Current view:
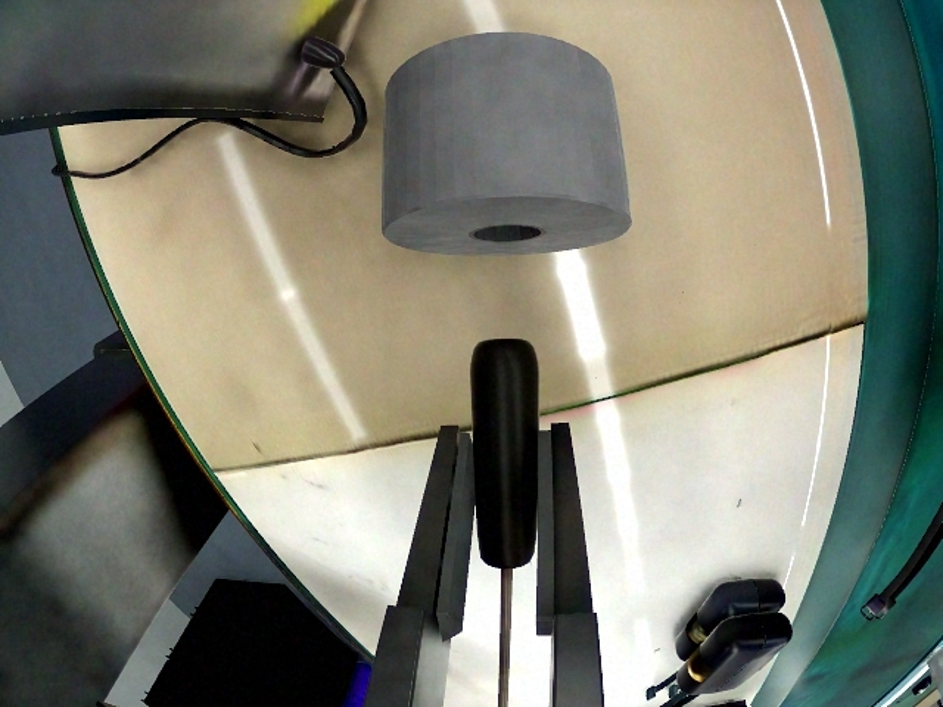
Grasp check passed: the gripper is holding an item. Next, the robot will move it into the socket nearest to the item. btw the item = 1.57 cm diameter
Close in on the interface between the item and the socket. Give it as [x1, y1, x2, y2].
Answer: [250, 140, 680, 570]
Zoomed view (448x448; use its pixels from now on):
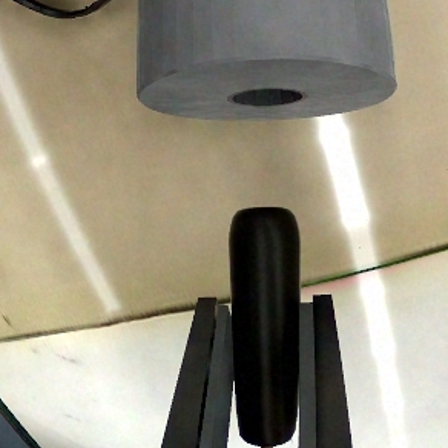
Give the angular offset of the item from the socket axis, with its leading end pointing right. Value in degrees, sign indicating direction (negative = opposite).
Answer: 0
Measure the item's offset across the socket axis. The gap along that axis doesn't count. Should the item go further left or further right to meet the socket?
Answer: right
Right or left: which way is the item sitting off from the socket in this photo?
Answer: left
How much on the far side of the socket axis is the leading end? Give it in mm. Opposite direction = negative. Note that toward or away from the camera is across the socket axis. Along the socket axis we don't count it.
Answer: -5.2
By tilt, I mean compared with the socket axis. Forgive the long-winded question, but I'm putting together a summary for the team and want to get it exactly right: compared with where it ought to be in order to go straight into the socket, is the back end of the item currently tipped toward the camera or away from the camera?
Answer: Toward
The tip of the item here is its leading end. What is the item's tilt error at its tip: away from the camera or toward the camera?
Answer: The tip is off by 5° away from the camera.
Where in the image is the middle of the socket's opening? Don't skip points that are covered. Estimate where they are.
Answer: (267,98)
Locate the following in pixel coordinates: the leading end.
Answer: (263,208)
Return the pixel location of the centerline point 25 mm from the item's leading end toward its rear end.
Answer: (266,321)
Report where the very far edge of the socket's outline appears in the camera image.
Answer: (267,105)
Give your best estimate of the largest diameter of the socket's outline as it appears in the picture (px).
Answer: 71
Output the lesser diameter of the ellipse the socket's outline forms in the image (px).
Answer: 16
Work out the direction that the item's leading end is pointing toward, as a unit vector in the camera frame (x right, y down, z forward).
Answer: [-0.02, -1.00, 0.04]
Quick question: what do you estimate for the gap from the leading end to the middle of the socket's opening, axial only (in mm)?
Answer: 25.7
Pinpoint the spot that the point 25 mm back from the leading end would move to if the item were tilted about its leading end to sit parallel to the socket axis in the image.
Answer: (266,319)
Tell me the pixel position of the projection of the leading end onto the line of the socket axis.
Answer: (271,207)
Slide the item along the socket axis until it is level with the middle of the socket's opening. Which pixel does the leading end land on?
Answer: (259,93)
